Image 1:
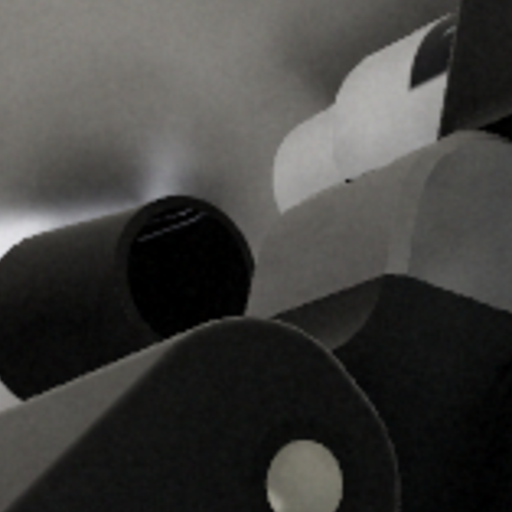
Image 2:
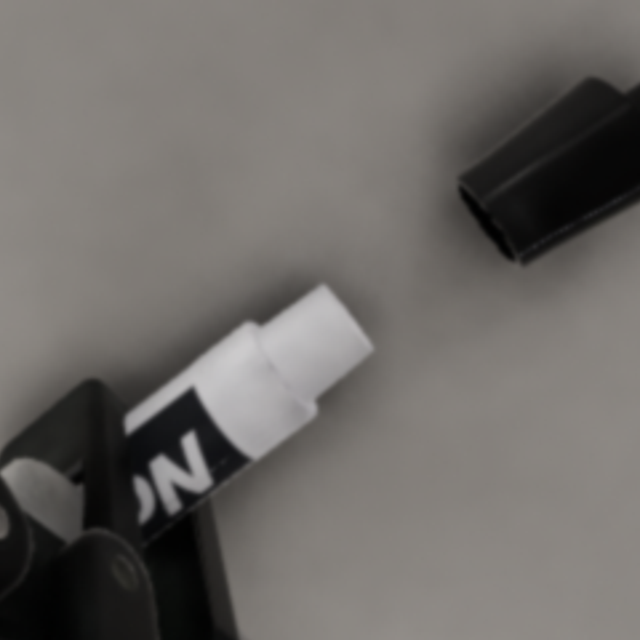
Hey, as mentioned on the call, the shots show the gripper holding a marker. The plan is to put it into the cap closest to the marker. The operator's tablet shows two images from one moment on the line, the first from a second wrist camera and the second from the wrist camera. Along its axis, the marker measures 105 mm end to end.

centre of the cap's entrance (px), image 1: (189, 276)
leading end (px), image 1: (333, 186)
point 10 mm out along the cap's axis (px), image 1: (251, 253)
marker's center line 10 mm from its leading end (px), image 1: (400, 156)
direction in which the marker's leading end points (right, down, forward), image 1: [-0.65, 0.31, 0.70]
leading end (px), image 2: (347, 316)
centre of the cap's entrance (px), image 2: (486, 223)
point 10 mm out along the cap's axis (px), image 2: (426, 263)
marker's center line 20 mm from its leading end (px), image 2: (241, 397)
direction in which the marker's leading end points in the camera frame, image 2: [0.78, -0.62, -0.11]
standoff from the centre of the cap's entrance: 2.37 cm
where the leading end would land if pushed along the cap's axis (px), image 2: (484, 226)
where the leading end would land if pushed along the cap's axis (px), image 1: (179, 246)

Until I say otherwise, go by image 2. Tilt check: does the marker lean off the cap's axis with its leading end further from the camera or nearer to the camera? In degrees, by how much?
nearer, 1.5°

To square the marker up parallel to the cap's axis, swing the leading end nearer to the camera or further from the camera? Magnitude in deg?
further, 1.5°

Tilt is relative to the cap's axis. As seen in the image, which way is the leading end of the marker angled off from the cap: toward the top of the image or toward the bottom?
top

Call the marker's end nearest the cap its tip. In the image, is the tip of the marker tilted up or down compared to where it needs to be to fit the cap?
up

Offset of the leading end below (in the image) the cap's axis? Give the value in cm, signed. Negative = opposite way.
0.02

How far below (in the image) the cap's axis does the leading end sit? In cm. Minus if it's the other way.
0.02

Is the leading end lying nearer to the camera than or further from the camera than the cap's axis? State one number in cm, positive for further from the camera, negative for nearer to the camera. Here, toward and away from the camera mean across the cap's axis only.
0.29

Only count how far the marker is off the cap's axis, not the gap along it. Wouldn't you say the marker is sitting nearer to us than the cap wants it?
No
